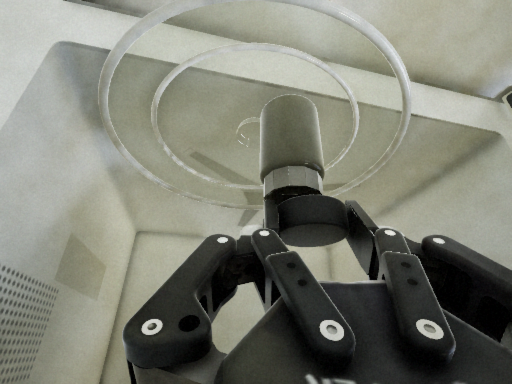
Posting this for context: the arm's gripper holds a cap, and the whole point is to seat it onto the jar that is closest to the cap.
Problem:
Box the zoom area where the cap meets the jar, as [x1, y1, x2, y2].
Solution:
[260, 140, 400, 280]
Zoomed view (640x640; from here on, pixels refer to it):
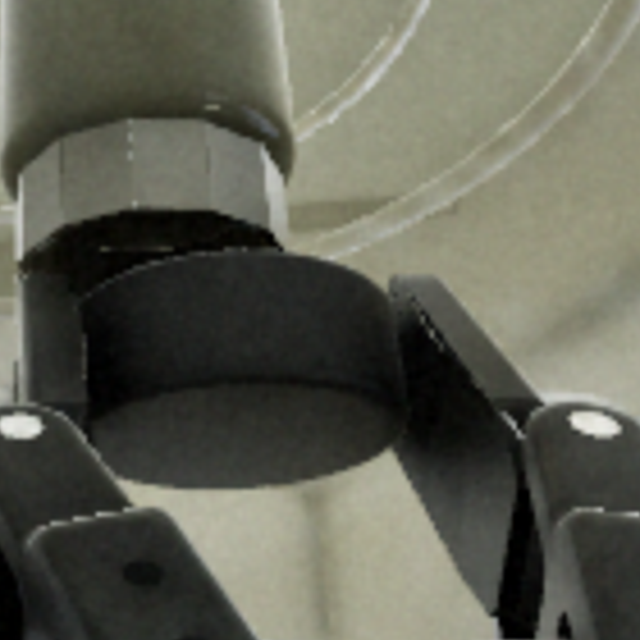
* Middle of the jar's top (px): (152, 276)
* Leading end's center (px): (223, 320)
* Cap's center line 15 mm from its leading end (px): (233, 427)
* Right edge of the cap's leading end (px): (390, 309)
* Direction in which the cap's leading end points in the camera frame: [0.01, -0.88, 0.48]
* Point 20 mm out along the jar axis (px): (160, 415)
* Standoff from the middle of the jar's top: 6 mm
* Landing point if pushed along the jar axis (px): (220, 278)
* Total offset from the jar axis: 9 mm
